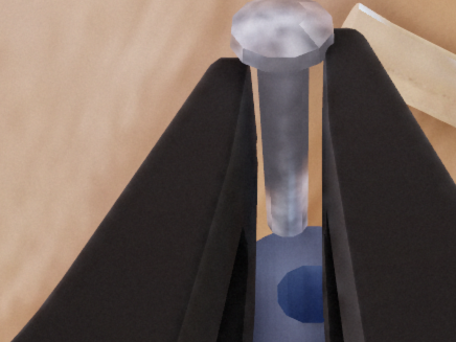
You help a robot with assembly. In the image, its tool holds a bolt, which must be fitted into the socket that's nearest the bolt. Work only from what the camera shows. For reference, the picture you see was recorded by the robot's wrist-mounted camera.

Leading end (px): (287, 220)
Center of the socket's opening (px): (312, 293)
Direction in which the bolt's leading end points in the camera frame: [0.00, 0.65, 0.76]
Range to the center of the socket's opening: 8.6 cm
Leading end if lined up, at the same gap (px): (312, 221)
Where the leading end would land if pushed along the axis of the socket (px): (289, 292)
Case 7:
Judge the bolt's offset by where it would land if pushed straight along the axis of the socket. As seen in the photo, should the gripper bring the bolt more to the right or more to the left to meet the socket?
It should bring it more to the right.
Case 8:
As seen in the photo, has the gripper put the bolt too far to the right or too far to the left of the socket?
It has put it too far to the left.
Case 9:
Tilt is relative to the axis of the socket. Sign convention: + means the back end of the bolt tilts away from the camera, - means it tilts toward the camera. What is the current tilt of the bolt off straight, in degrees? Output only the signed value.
-6
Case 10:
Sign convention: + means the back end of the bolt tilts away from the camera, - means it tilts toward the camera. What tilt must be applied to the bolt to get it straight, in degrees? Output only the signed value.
+6
